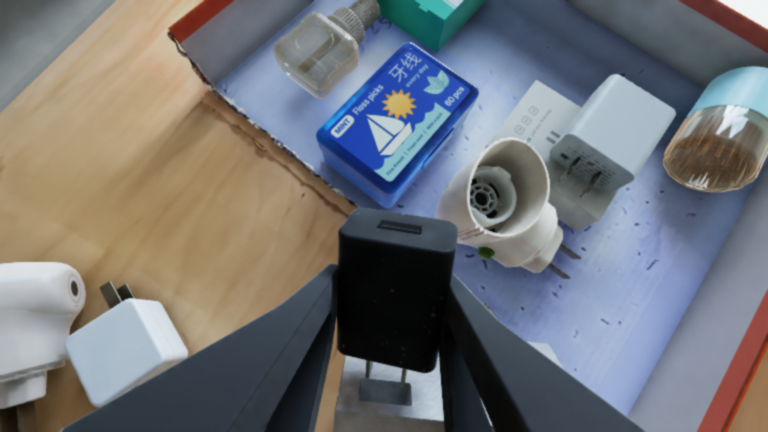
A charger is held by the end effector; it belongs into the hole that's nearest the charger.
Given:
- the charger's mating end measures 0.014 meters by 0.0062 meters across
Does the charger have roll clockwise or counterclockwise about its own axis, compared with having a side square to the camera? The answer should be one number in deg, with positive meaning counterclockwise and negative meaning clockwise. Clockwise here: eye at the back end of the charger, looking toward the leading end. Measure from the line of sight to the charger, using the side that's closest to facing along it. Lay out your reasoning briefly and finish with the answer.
Across its leading end, its midline runs from (367, 371) to (405, 380)
Square to the camera, that would run from (366, 373) to (405, 378)
So it's rolled about 8° clockwise
Final answer: -8
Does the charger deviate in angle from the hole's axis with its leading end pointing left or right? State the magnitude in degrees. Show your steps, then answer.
Leading end at (386, 376)
50 mm back along its center line: (397, 255)
If it were straight, that would be at (402, 246)
The difference has a component of 3.6 px left
At about 3.29 px/mm, that's 3.6 / 3.29 = 1.1 mm
Its back end leans asin(1.1 / 50) = 1° that way, so its leading end points right
Final answer: 1° right
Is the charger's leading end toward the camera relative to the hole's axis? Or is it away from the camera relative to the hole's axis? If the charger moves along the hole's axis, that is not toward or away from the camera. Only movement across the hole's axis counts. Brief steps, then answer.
Leading end at (386, 376), hole at (385, 391)
Gap along the axis ≈ 2.2 mm
Pushed straight in, it lands at (385, 381)
Its miss has a component of 10.2 px away from the camera
Scale that way ≈ 2.13 px/mm
Offset = 10.2 / 2.13 = 4.8 mm
Final answer: Away
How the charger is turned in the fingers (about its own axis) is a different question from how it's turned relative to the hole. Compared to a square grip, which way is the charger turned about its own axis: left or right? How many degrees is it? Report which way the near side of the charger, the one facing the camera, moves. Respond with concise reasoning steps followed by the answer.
Across its leading end, its midline runs from (367, 371) to (405, 380)
Square in the fingers, that would run from (366, 374) to (405, 377)
So it's rolled about 10° left
Final answer: 10° left
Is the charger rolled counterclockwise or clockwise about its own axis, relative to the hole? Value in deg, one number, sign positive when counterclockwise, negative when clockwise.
-11
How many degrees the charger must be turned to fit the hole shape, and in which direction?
11° counterclockwise
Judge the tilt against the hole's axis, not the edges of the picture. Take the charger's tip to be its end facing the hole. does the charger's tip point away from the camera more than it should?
yes
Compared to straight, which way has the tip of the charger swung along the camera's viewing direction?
Away from the camera
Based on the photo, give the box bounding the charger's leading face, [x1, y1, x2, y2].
[364, 365, 407, 388]
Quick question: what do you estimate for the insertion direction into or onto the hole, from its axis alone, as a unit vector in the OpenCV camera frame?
[-0.10, 0.95, 0.31]
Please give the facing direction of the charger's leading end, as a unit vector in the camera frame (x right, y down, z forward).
[-0.07, 0.90, 0.42]
